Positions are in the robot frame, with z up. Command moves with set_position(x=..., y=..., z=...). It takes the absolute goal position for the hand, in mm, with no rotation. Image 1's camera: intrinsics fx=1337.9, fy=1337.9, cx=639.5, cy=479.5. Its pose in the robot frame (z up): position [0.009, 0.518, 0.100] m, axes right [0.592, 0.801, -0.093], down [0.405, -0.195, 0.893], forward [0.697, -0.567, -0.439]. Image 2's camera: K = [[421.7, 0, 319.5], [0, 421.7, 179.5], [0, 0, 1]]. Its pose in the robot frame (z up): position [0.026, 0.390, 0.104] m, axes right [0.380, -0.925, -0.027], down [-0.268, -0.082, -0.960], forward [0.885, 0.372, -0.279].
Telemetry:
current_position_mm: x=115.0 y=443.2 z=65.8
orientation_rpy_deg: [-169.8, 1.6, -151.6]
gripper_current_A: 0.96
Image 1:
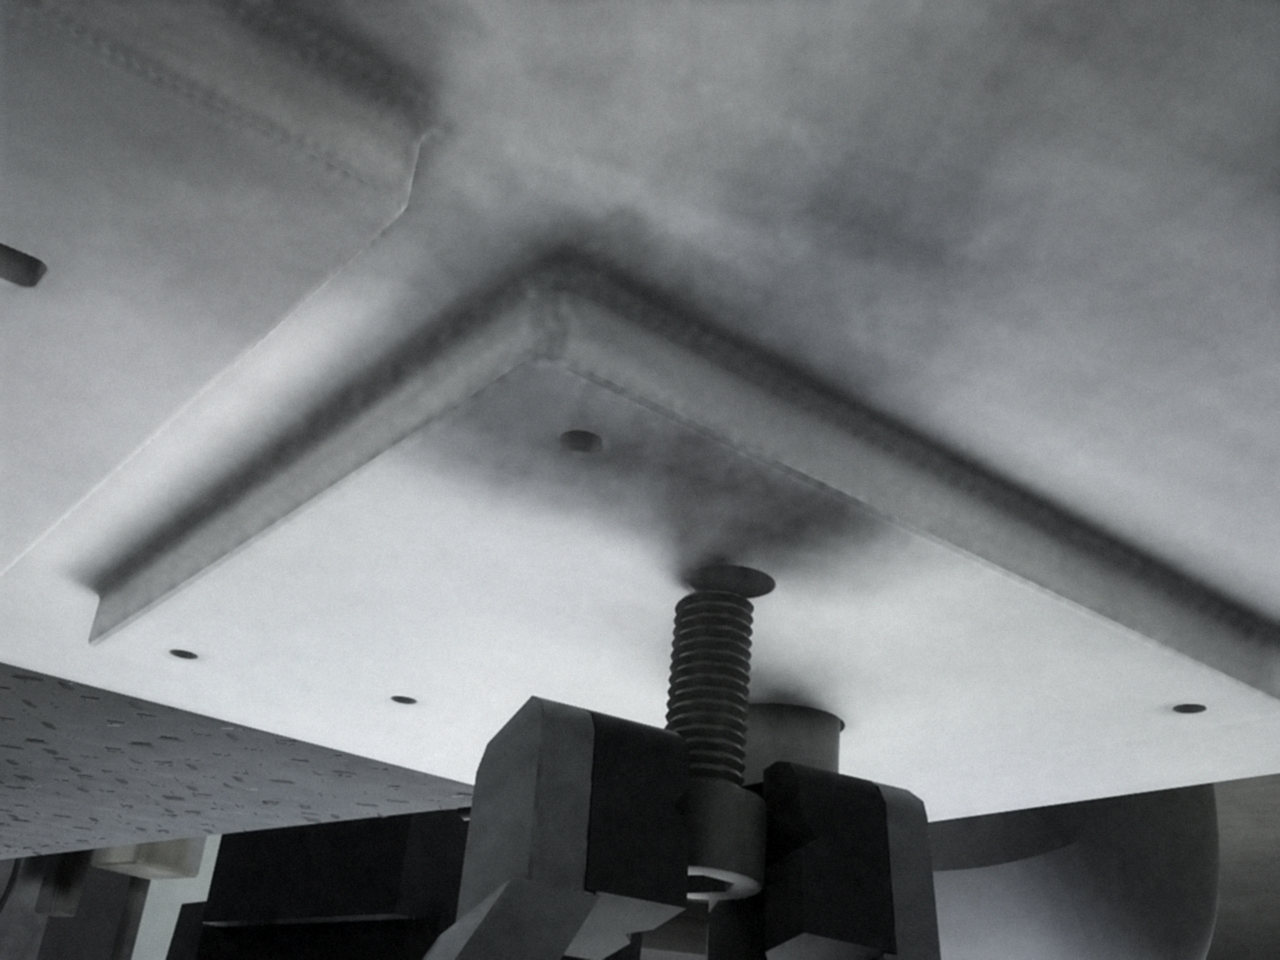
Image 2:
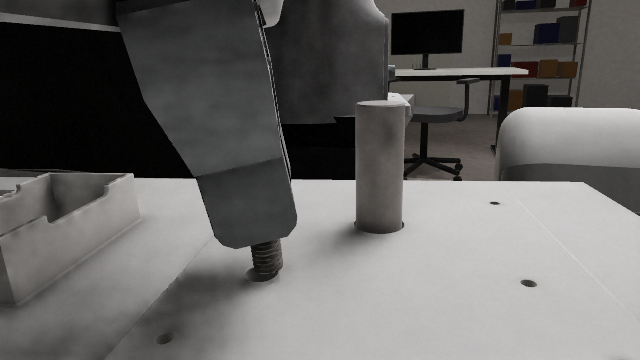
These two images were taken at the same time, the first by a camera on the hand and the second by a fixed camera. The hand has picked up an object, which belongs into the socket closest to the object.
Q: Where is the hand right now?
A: x=115.0 y=443.2 z=65.8
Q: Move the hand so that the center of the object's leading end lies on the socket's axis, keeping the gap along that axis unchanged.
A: set_position(x=114.5, y=445.4, z=65.8)
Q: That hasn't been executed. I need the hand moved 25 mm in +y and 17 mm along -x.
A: set_position(x=98.0, y=468.2, z=65.8)
